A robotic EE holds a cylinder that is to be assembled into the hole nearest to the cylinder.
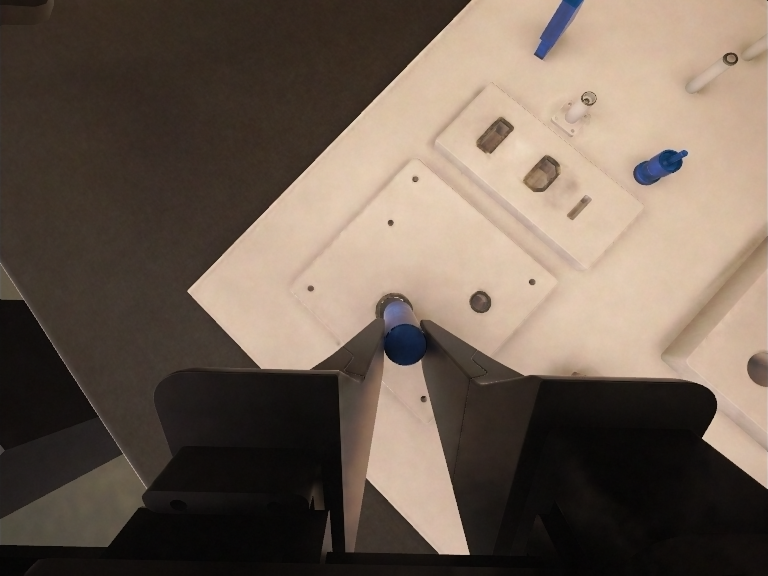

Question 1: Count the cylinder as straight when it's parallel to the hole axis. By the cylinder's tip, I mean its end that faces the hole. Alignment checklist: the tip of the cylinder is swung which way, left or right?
left
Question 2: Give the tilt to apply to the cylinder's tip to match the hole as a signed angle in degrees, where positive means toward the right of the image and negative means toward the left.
+2.5°
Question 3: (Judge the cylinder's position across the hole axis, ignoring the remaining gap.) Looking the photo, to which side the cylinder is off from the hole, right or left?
Right
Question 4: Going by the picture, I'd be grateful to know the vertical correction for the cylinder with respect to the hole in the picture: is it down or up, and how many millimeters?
Up, 1.7 mm
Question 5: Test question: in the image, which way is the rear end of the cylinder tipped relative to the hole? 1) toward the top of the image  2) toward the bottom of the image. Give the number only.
2
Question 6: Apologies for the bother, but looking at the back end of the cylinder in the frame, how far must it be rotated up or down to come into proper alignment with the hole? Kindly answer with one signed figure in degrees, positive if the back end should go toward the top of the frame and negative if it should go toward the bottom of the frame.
+11.9°
